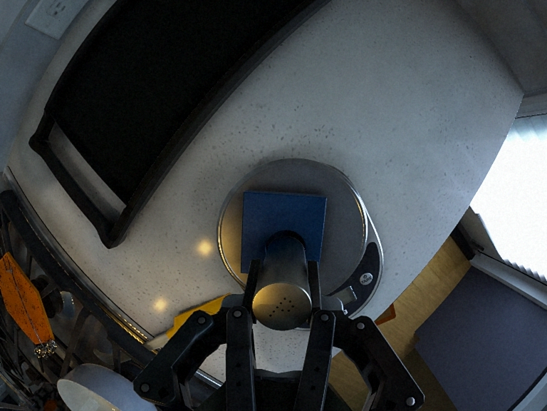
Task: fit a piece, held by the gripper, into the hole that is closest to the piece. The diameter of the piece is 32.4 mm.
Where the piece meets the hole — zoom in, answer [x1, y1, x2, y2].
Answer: [200, 190, 340, 330]
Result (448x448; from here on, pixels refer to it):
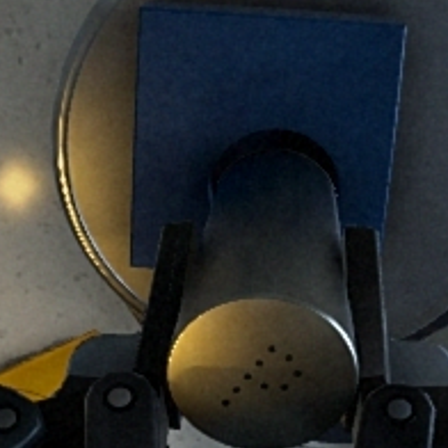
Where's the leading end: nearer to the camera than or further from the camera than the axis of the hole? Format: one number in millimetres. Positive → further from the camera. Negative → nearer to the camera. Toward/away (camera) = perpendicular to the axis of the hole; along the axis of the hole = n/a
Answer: 3
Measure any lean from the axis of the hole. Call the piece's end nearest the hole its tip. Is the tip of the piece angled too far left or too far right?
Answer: Too far right
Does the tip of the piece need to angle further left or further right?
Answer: Further left
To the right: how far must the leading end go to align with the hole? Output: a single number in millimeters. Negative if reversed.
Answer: 0
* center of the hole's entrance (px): [274, 192]
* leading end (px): [274, 207]
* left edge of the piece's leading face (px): [212, 211]
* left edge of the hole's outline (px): [209, 198]
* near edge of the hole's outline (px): [268, 129]
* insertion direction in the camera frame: [0.02, -0.15, 0.99]
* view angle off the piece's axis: 20.6°
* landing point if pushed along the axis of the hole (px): [274, 201]
